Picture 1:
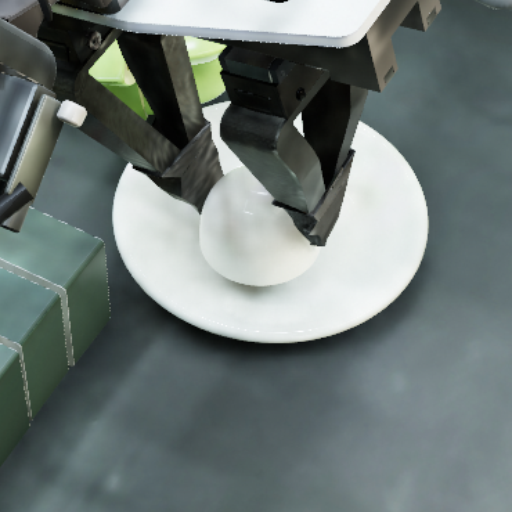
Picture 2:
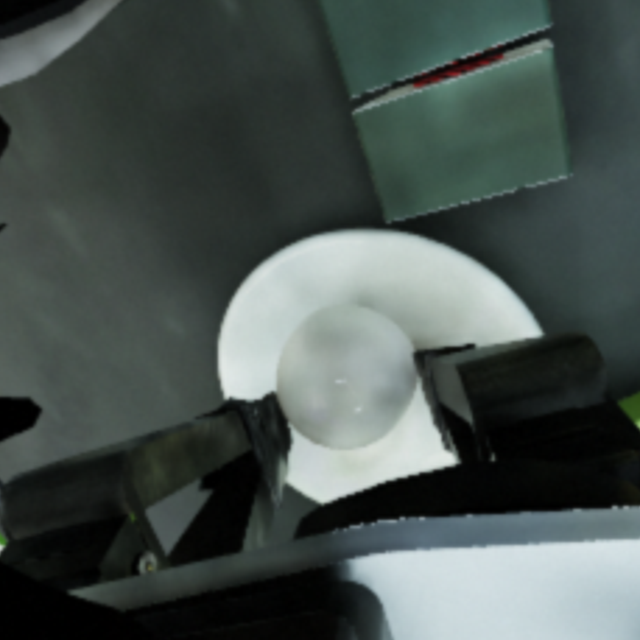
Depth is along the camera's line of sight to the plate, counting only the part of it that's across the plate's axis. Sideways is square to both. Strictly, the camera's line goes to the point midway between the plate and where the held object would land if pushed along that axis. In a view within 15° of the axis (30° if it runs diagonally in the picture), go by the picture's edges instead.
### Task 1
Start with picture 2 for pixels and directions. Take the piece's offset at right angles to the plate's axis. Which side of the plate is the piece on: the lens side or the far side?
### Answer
the lens side

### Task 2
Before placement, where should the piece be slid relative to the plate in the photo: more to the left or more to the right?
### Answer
It should be slid more to the right.

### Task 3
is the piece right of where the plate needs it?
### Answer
no

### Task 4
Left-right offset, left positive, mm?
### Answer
10.6 mm

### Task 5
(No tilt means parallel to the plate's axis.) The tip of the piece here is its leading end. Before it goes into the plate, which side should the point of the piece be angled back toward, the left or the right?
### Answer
It should be angled back toward the right.
